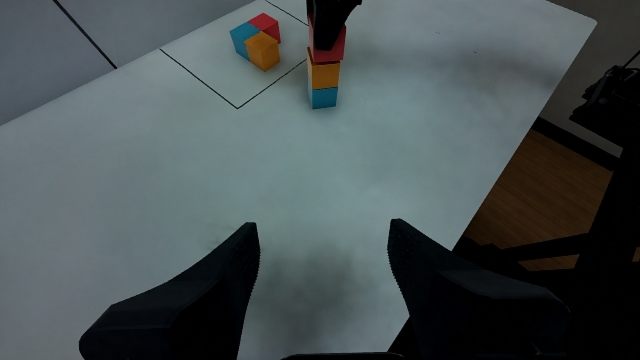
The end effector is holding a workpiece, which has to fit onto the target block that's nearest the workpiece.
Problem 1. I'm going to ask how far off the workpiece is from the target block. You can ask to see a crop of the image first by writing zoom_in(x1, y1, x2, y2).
zoom_in(290, 10, 390, 110)
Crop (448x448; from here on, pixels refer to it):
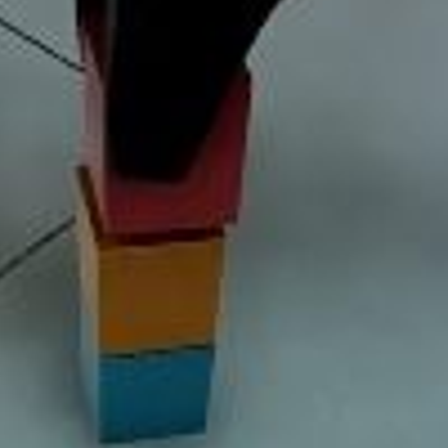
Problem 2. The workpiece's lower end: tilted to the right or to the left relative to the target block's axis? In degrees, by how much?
Right, 1°
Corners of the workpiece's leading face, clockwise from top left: (85, 159), (210, 149), (238, 224), (105, 237)
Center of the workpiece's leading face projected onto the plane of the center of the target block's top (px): (159, 199)
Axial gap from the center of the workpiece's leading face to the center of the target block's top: 2.8 mm
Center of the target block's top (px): (149, 200)
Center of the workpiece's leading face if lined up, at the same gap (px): (150, 192)
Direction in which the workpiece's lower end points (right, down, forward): [-0.01, 0.49, 0.87]
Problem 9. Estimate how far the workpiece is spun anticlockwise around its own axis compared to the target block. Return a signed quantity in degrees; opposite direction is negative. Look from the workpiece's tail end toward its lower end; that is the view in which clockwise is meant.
-1
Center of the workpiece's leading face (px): (160, 191)
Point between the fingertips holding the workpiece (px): (127, 132)
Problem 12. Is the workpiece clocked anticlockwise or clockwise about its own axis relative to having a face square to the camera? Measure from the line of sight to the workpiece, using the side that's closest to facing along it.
Anticlockwise
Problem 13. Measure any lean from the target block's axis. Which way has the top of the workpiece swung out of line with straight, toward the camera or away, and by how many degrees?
Away from the camera, 4°
